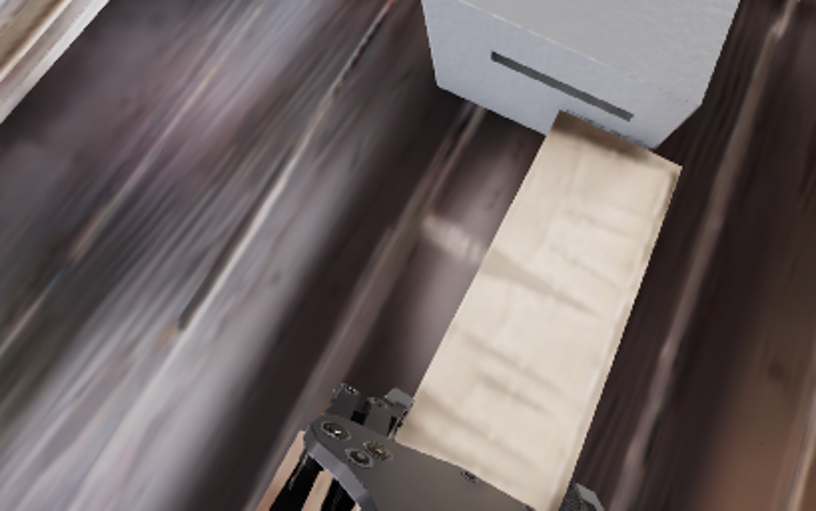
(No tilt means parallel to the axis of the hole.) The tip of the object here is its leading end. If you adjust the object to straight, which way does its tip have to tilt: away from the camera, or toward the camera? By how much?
Toward the camera, 6 degrees
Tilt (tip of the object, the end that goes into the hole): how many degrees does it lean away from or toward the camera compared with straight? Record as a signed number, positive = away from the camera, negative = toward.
6°
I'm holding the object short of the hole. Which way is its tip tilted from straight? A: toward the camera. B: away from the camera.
B
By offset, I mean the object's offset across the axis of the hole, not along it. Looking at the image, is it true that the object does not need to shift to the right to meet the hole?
Yes
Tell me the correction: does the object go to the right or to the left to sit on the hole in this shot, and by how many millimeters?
To the left, 34 millimeters
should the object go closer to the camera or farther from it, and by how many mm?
closer to the camera, 19 mm
